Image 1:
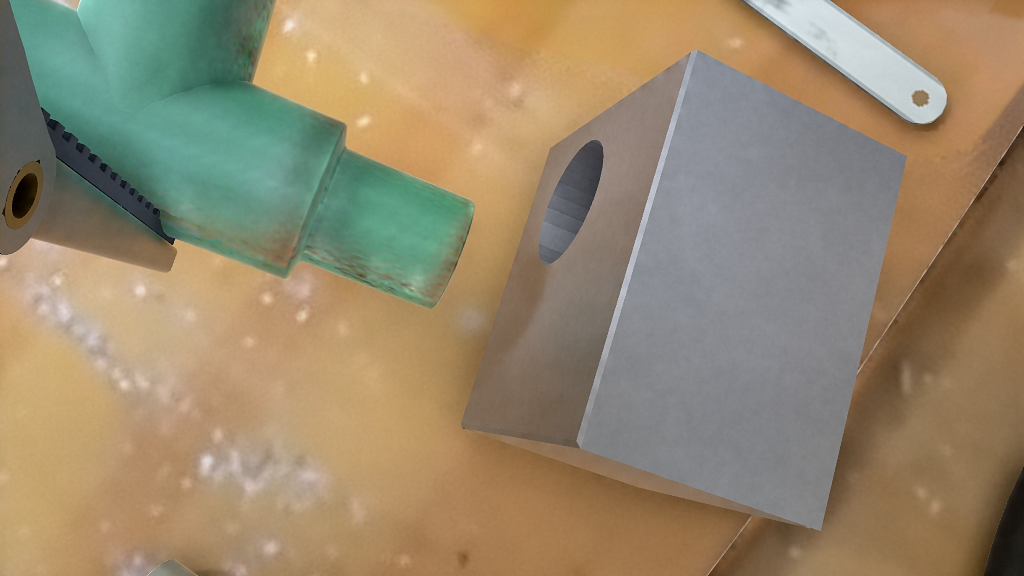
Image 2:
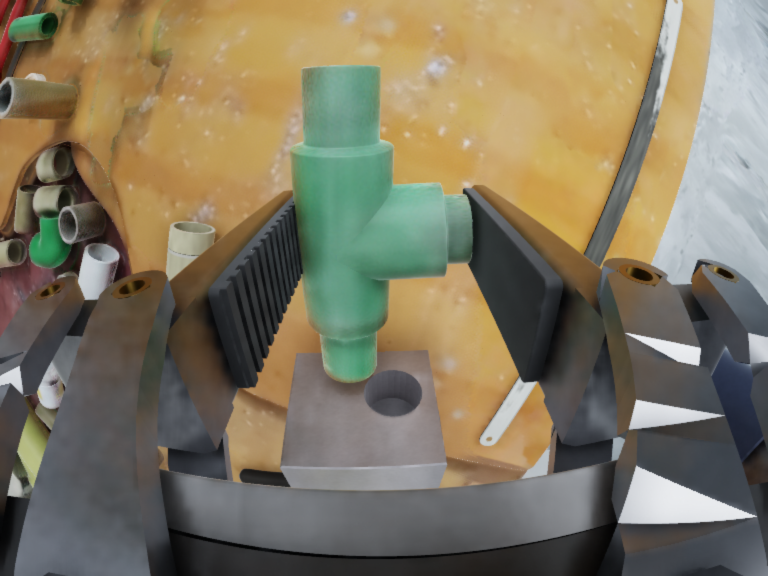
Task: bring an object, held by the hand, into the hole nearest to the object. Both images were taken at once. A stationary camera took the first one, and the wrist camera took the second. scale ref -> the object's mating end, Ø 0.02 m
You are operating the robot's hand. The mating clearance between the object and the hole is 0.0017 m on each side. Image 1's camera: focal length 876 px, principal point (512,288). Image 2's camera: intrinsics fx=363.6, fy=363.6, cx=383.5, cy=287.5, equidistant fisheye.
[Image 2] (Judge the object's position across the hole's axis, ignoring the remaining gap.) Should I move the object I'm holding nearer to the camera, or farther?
I should move it nearer.
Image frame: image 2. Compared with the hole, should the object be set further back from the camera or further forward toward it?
Further forward
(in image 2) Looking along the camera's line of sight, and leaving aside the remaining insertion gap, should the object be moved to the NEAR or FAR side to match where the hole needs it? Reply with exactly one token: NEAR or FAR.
NEAR
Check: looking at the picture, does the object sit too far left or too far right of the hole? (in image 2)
Too far left
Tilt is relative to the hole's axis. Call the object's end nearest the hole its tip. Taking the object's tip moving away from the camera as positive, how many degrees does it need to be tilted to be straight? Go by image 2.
4°
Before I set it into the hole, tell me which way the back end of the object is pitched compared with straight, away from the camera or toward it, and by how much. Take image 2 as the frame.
Away from the camera by 4°
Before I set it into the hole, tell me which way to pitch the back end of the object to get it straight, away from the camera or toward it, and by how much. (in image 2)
Toward the camera by 4°
